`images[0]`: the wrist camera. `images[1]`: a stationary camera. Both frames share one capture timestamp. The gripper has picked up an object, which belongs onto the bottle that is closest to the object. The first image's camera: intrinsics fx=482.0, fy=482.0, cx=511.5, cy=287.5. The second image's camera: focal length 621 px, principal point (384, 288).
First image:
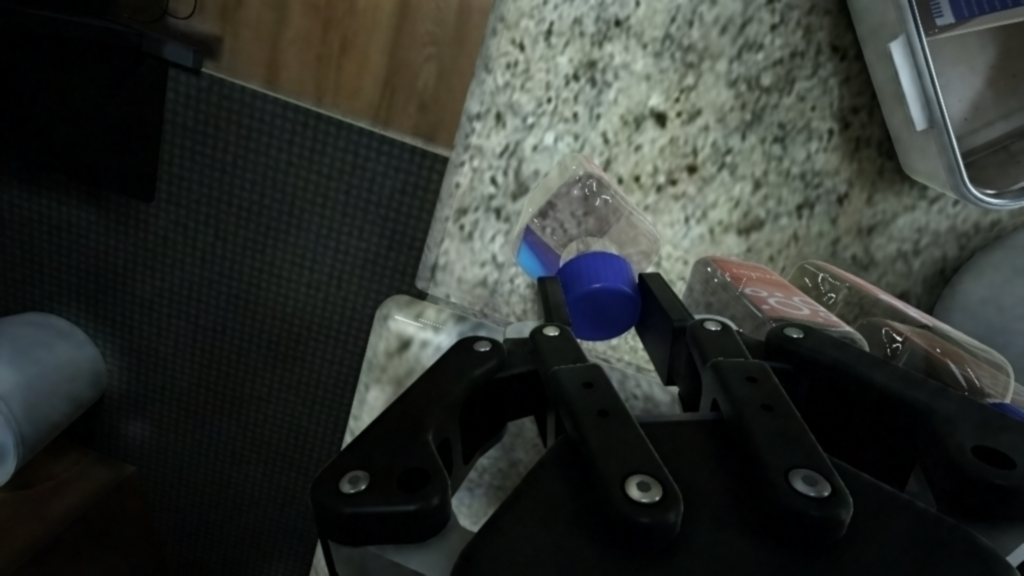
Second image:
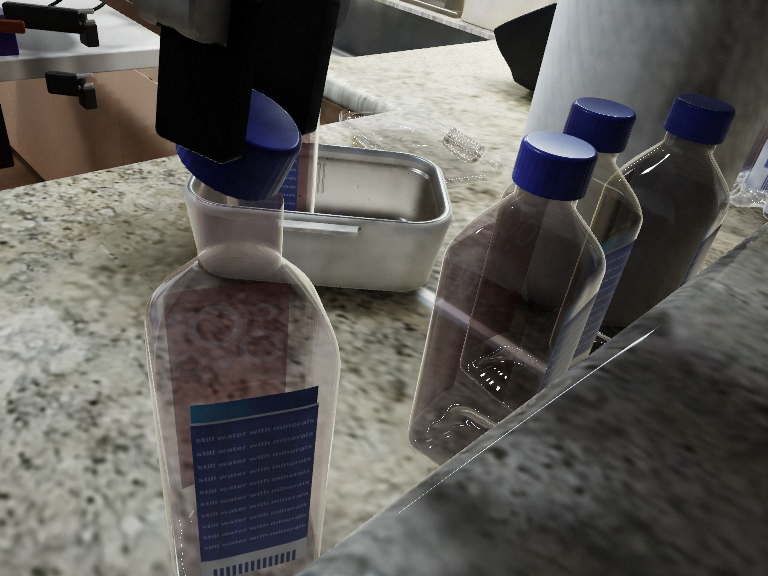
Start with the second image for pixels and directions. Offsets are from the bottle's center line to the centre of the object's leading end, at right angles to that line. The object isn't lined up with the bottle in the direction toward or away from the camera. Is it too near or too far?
Too far

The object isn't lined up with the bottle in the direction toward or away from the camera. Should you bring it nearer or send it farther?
Nearer

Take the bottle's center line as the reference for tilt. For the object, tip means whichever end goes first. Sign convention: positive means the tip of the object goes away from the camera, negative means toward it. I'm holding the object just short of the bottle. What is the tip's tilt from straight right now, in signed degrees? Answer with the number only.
11.4

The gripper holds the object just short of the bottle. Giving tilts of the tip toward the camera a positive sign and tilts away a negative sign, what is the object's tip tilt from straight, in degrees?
-11.4°

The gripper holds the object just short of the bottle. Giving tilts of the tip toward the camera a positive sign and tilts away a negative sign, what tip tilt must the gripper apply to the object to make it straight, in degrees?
+11.4°

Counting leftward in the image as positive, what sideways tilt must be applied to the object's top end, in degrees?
22.5°

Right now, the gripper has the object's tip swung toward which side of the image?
Left

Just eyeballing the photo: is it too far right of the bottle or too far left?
It's too far left.
